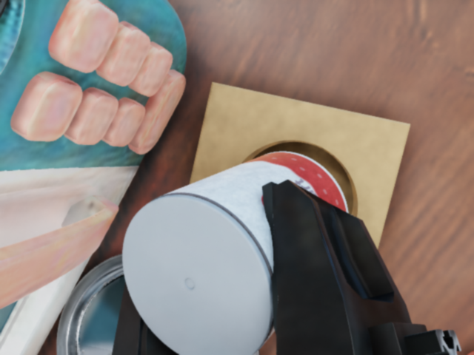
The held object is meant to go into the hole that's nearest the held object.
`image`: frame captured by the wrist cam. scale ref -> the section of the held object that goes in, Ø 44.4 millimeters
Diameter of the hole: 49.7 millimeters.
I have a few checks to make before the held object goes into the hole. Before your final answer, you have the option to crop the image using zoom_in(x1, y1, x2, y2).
zoom_in(180, 30, 450, 300)
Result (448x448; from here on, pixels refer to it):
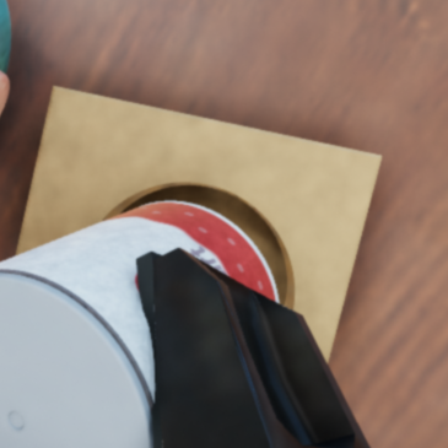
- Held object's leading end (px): (180, 300)
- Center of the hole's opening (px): (183, 290)
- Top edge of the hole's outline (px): (183, 182)
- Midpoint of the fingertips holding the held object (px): (76, 330)
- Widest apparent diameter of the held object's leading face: 207 px
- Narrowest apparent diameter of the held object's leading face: 178 px
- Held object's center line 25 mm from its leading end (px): (125, 340)
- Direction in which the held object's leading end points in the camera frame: [0.50, -0.23, 0.83]
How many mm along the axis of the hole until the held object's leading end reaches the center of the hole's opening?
Can't tell exactly when looking along the axis: roughly 4 to 22 mm. A side view would help.
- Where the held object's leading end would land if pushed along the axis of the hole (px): (183, 294)
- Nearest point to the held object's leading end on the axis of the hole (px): (180, 296)
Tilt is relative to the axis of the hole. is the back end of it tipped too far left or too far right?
left
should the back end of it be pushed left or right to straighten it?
right
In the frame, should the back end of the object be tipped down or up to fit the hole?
up
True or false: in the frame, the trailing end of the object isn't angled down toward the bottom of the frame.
False
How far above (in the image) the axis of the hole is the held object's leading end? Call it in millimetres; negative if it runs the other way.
-1.0
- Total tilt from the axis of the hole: 23 degrees
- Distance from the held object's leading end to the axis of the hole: 1.0 mm
